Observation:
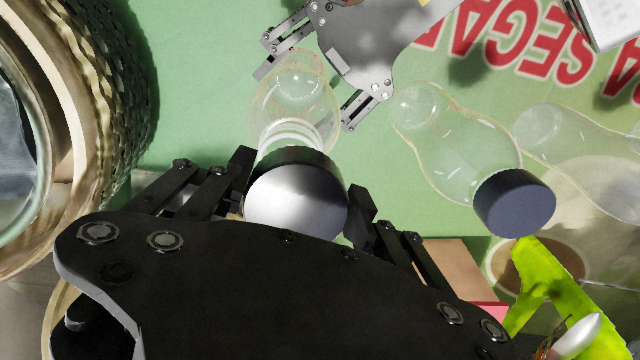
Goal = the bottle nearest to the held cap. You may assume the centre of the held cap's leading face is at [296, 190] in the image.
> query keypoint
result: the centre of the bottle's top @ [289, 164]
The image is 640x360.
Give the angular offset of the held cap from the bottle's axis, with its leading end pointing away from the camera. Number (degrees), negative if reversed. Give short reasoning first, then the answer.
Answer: If it were straight, the held cap would be seen about 32° from end-on
It's seen about 27° from end-on
Its rear end leans 32 - 27 = 5° nearer to the camera, so its leading end points further from the camera
Answer: +5
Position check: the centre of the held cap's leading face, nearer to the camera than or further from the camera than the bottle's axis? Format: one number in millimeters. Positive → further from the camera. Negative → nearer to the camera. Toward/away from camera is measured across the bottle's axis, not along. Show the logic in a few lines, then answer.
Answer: Leading end at [296, 190], bottle at [289, 164]
Gap along the axis ≈ 31.5 mm
Pushed straight on, it lands at [298, 157]
Its miss has a component of 7.2 px nearer to the camera
Scale that way ≈ 1.75 px/mm
Offset = 7.2 / 1.75 = 4.1 mm
Answer: -4.1
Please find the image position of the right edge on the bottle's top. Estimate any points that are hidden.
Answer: [321, 166]
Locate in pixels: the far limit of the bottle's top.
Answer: [287, 192]
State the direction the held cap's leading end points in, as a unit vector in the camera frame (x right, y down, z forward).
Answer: [-0.06, -0.42, 0.91]
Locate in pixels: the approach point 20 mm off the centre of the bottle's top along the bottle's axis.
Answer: [287, 184]
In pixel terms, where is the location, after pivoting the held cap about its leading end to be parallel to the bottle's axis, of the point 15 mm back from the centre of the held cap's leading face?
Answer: [295, 211]
